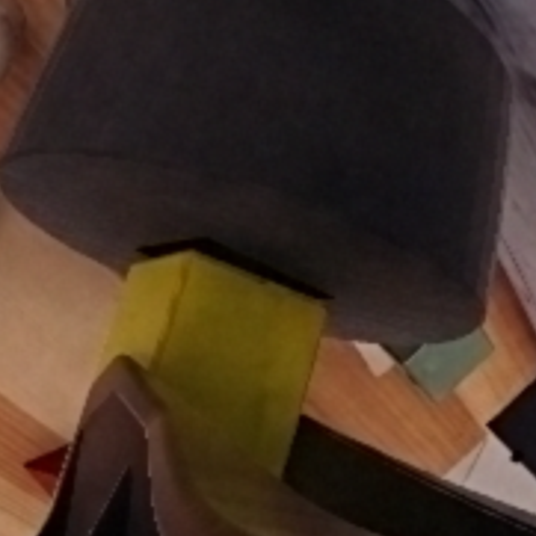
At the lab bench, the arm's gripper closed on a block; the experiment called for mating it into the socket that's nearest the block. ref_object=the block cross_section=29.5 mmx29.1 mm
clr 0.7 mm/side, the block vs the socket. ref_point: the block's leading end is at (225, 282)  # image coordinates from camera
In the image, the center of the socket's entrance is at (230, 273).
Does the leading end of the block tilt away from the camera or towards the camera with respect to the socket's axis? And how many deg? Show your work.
If it were straight, the block would be seen about 78° from end-on
It's seen about 79° from end-on
Its rear end leans 79 - 78 = 1° away from the camera, so its leading end points towards the camera
Answer: towards, 1°
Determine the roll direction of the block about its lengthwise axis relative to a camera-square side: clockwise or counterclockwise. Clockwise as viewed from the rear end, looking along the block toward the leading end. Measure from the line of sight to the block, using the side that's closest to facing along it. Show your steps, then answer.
Across its leading end, its midline runs from (156, 254) to (288, 306)
Square to the camera, that would run from (151, 260) to (300, 303)
So it's rolled about 25° clockwise
Answer: clockwise
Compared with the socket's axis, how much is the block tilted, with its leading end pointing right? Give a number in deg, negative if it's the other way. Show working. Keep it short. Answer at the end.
Leading end at (225, 282)
20 mm back along its center line: (194, 385)
If it were straight, that would be at (192, 384)
The difference has a component of 2.3 px right
At about 5.54 px/mm, that's 2.3 / 5.54 = 0.4 mm
Its rear end leans asin(0.4 / 20) = 1° that way, so its leading end points left
Answer: -1
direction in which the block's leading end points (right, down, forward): [0.30, -0.89, 0.35]
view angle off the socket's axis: 77°
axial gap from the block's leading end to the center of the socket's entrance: 3.0 mm
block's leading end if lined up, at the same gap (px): (226, 287)
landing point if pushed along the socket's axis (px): (230, 267)
